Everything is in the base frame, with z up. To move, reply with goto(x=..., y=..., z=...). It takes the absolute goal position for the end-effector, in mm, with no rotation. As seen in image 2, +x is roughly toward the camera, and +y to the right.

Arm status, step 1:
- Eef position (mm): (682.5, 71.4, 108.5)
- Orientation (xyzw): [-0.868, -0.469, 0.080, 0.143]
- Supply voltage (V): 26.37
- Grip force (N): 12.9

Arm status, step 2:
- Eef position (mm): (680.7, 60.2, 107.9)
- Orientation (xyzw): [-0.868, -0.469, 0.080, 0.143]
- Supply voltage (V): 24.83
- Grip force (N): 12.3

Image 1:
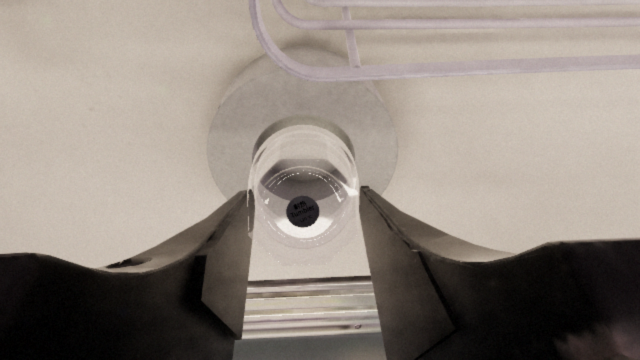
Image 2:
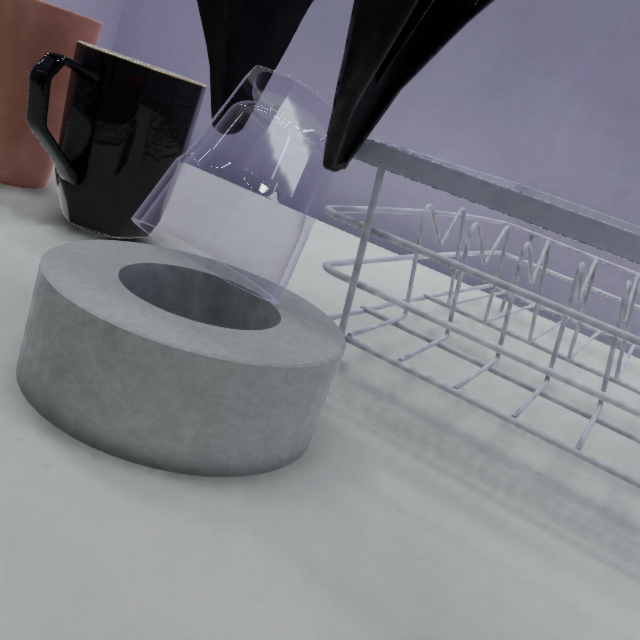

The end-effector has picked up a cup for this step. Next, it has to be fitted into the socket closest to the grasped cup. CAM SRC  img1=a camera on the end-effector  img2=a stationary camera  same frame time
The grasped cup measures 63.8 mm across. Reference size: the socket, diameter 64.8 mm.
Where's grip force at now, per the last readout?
12.3 N
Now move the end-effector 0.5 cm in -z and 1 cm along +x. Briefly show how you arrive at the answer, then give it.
Now at (680.7, 60.2, 107.9)
Move by (10.0, 0.0, -5.0)
x: 680.7 + 10.0 = 690.7
y: 60.2 + 0.0 = 60.2
z: 107.9 - 5.0 = 102.9
=> goto(x=690.7, y=60.2, z=102.9)
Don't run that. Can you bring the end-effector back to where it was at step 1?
goto(x=682.5, y=71.4, z=108.5)
